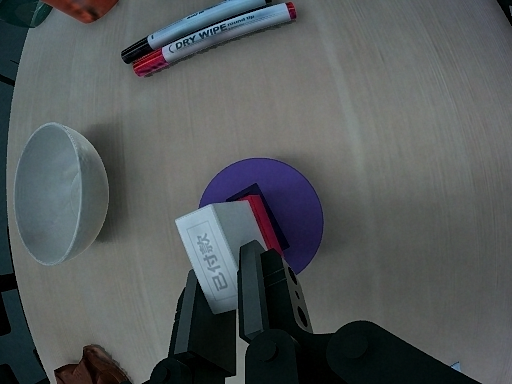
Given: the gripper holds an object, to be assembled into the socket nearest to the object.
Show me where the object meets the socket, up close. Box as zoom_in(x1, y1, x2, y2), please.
zoom_in(180, 130, 360, 310)
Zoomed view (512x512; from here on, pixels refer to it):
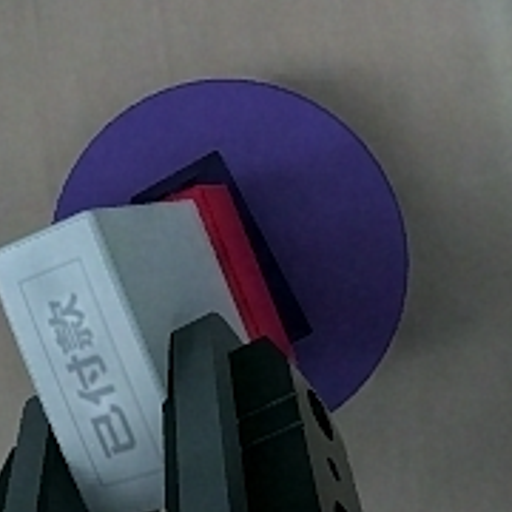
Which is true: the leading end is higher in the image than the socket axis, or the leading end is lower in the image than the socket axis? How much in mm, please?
lower, 4.9 mm
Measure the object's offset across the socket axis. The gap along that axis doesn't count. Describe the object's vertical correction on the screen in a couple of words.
Move it up
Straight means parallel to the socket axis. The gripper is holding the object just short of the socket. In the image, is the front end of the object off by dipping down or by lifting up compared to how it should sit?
up
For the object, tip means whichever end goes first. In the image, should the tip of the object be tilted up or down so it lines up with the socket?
down
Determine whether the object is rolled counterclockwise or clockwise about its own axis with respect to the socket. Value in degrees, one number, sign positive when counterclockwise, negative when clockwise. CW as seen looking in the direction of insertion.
-6
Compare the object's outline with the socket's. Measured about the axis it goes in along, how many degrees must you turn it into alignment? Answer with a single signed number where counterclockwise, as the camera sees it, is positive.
+6 degrees
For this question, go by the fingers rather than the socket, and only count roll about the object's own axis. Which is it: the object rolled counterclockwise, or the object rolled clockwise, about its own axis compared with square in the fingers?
clockwise
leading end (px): (219, 291)
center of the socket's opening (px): (218, 265)
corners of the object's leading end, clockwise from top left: (141, 218), (226, 183), (299, 365), (212, 395)
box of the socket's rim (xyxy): [127, 148, 313, 378]
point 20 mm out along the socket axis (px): (192, 274)
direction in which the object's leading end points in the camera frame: [0.22, 0.00, 0.98]
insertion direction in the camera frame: [0.22, 0.03, 0.97]
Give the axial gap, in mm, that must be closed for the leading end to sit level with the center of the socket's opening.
Hard to tell from nearly end-on: roughly 0 to 9 mm. A look from the side would settle it.
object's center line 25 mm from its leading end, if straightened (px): (184, 309)
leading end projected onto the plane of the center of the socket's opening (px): (222, 290)
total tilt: 2 degrees
